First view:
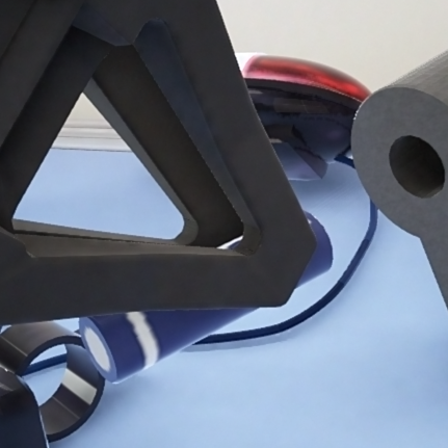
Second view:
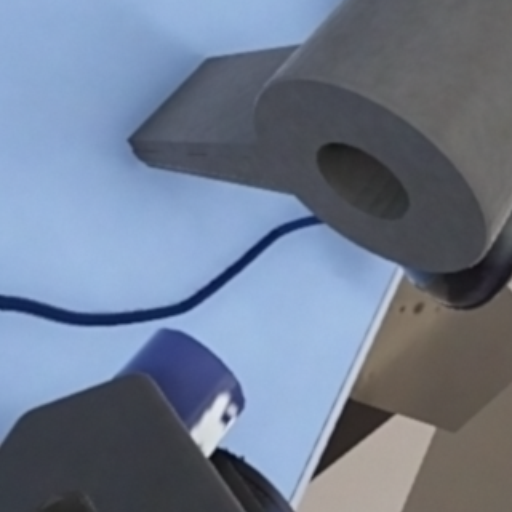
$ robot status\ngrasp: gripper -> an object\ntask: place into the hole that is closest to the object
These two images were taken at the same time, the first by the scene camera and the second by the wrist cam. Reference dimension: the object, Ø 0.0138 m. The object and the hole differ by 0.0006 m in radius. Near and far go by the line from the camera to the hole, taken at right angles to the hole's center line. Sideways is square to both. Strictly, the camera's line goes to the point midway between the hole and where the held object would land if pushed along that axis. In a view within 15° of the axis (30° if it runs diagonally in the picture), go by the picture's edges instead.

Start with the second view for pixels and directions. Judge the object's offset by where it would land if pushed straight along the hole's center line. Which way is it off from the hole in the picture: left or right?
Left
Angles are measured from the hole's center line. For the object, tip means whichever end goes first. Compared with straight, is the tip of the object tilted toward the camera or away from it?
The tip is tilted 8° away from the camera.
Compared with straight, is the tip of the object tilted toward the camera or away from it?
The tip is tilted 8° away from the camera.
